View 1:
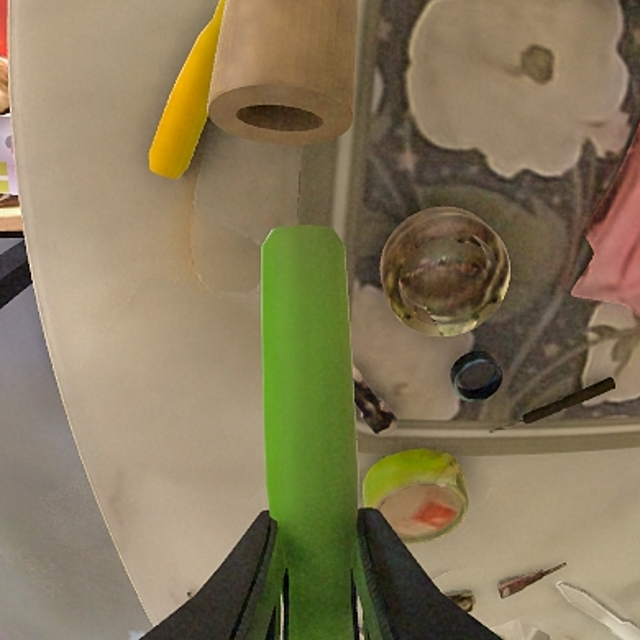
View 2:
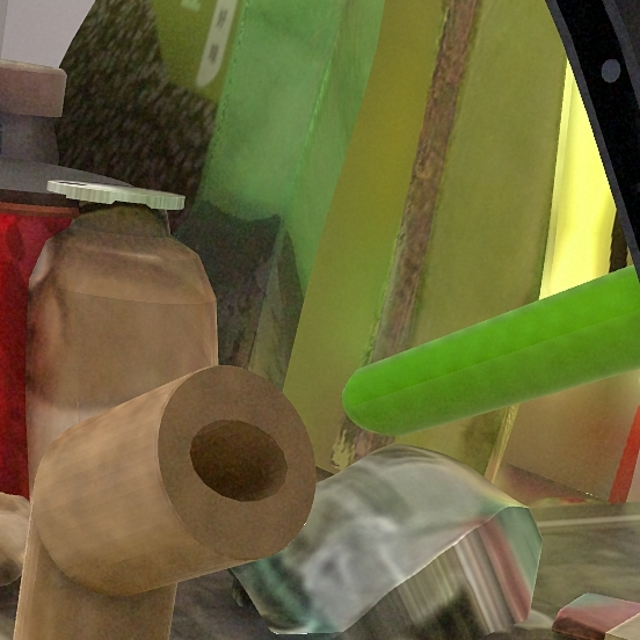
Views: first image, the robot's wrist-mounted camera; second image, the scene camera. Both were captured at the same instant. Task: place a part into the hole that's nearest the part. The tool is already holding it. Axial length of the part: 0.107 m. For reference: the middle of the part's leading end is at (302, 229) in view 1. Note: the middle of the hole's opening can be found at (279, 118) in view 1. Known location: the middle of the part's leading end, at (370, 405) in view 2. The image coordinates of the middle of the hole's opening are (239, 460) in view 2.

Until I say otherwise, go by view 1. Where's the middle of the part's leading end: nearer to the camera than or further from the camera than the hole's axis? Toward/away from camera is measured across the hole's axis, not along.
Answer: nearer

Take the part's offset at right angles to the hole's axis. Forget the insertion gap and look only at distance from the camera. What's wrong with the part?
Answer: Too close to the camera.

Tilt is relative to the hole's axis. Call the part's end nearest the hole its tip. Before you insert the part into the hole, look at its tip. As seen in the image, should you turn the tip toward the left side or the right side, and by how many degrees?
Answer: The right side, 6 degrees

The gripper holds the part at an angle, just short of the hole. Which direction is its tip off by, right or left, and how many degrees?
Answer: Left, 6 degrees

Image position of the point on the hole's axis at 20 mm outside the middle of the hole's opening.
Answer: (271, 210)

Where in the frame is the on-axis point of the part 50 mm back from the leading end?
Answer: (313, 490)

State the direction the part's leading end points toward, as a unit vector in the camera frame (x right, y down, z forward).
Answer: [-0.04, -1.00, 0.07]

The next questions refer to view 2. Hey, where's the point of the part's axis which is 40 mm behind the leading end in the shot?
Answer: (594, 331)

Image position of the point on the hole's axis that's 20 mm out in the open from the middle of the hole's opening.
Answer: (321, 431)

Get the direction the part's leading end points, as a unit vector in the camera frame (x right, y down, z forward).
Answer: [-0.66, 0.28, 0.70]

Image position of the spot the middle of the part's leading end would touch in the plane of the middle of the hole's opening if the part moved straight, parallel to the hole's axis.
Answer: (270, 442)

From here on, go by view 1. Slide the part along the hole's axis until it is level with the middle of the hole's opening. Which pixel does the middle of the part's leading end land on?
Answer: (311, 114)

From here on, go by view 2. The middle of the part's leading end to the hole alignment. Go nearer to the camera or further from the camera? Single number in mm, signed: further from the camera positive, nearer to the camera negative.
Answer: -7.0

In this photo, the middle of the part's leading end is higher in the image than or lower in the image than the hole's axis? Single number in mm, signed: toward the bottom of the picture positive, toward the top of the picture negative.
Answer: -1.0

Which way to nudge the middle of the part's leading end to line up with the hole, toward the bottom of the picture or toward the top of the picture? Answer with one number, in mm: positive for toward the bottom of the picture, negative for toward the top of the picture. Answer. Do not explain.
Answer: 1.0
